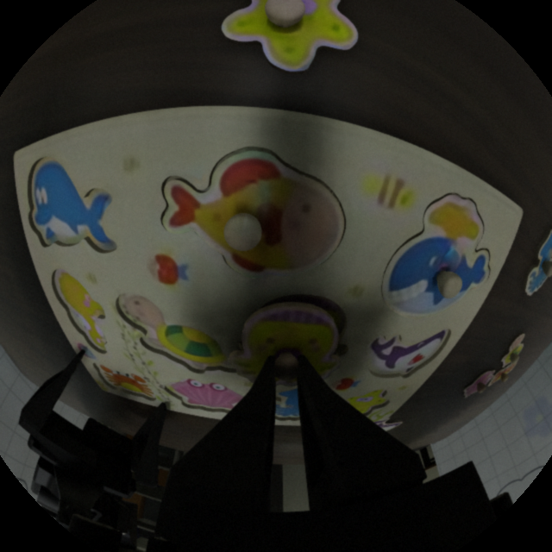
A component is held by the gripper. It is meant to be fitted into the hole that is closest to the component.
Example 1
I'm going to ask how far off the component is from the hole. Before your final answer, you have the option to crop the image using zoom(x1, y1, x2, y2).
zoom(160, 220, 380, 440)
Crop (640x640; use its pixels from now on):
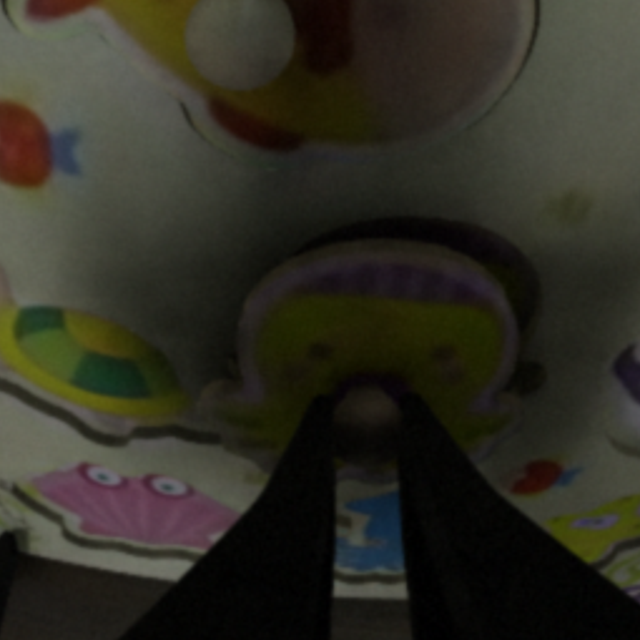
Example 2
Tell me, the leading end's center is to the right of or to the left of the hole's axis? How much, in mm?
left, 5 mm
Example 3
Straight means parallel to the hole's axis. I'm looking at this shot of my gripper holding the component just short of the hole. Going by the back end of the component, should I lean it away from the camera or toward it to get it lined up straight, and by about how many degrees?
Away from the camera, 6°
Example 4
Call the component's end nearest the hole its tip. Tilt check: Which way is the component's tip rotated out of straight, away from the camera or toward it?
The tip is rotated 6° away from the camera.
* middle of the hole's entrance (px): [398, 354]
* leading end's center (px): [369, 383]
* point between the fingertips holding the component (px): [366, 419]
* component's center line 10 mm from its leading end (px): [372, 425]
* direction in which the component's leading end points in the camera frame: [-0.01, -0.43, 0.90]
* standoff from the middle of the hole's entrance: 6 mm
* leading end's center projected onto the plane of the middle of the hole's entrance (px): [368, 358]
